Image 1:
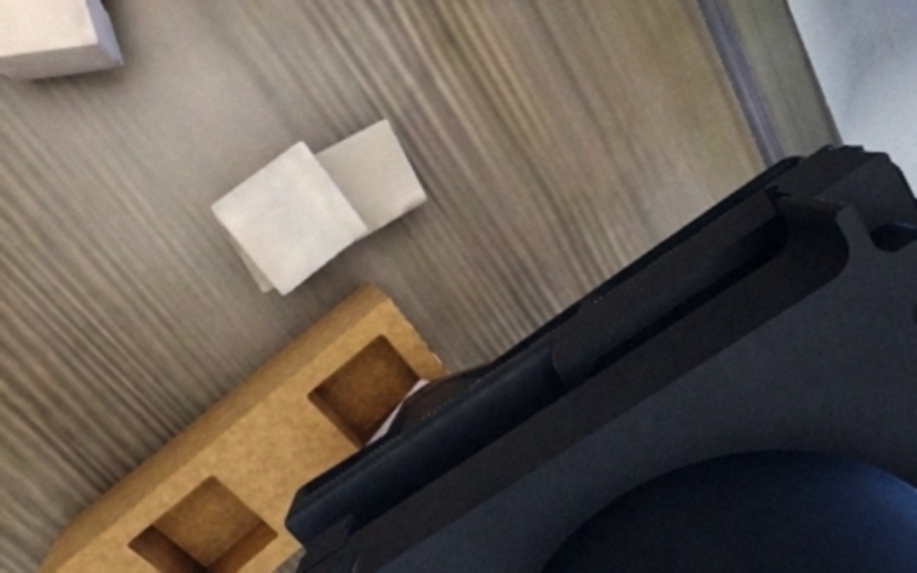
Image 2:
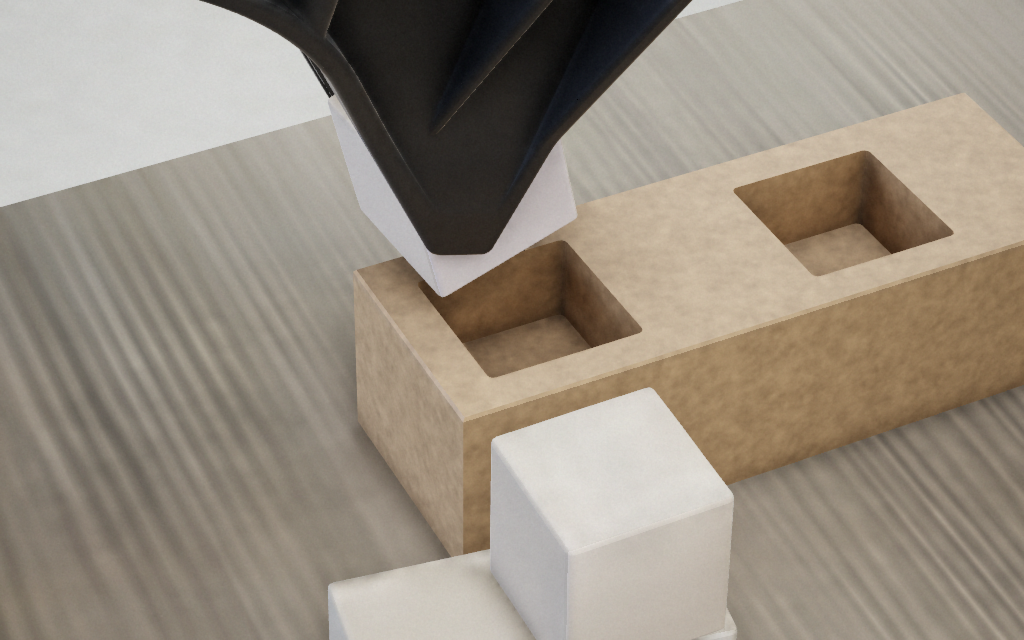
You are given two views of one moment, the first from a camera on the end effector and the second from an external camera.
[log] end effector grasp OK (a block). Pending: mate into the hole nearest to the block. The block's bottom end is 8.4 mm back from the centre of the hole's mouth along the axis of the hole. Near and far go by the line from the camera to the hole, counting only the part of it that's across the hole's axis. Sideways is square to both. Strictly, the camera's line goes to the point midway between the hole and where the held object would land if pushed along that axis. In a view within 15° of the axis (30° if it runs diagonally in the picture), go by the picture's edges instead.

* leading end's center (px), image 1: (422, 443)
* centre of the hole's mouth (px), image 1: (373, 396)
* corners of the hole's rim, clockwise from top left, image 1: (305, 395), (382, 331), (436, 397), (365, 459)
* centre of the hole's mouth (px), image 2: (529, 306)
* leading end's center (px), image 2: (468, 212)
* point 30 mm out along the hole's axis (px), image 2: (531, 169)
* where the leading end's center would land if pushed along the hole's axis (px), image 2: (468, 249)
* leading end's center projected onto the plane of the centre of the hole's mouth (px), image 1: (416, 432)
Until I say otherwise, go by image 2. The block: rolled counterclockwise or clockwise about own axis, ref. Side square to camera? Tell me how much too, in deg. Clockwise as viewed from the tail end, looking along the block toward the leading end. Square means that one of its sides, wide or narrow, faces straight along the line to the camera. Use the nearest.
counterclockwise, 20.5°
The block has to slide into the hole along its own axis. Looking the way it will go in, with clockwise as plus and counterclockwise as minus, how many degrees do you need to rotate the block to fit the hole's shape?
+5.1°
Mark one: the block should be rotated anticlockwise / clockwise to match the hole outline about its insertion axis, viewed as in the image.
clockwise
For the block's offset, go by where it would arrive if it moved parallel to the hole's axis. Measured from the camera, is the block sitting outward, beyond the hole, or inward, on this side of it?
Outward
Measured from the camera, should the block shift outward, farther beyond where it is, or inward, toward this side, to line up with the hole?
Inward
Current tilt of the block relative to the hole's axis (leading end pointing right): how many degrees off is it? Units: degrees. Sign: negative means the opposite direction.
10.4
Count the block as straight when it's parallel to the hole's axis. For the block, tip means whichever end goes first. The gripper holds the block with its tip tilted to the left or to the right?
The tip is tilted to the right.
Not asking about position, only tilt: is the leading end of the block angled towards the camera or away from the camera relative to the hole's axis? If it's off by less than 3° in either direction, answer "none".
away
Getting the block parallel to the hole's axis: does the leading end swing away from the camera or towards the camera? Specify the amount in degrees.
towards, 11.0°
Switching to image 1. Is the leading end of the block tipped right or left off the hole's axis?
left
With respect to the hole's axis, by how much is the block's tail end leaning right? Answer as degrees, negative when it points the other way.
13.2
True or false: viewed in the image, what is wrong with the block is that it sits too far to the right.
True
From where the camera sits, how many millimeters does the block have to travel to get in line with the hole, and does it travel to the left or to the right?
5.6 mm, to the left
